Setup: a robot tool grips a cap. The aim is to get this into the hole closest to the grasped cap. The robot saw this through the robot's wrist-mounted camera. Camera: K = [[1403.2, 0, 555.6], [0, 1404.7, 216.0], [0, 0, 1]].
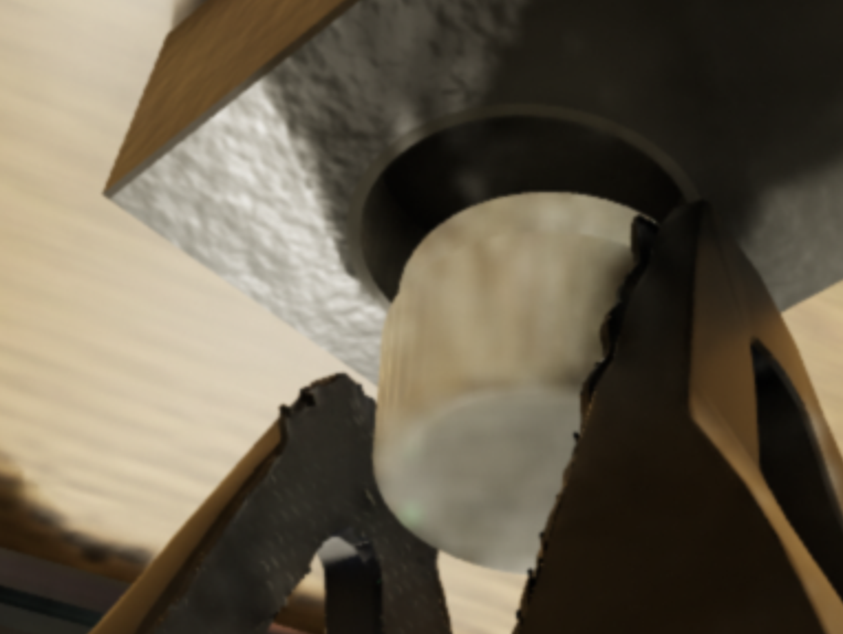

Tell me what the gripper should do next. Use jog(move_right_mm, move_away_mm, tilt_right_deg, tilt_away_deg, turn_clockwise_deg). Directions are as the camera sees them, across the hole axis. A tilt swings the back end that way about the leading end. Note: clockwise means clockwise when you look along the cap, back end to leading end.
jog(-2.6, -4.9, -1, 0, 0)
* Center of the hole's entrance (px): (527, 246)
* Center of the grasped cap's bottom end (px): (552, 303)
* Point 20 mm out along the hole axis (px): (515, 414)
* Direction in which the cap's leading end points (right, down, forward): [0.03, -0.68, 0.73]
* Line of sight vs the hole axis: 44 deg
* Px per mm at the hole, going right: 10.7
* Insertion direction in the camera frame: [0.03, -0.68, 0.73]
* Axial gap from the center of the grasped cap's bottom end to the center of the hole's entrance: 2.3 mm
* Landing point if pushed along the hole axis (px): (553, 285)
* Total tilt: 1 deg
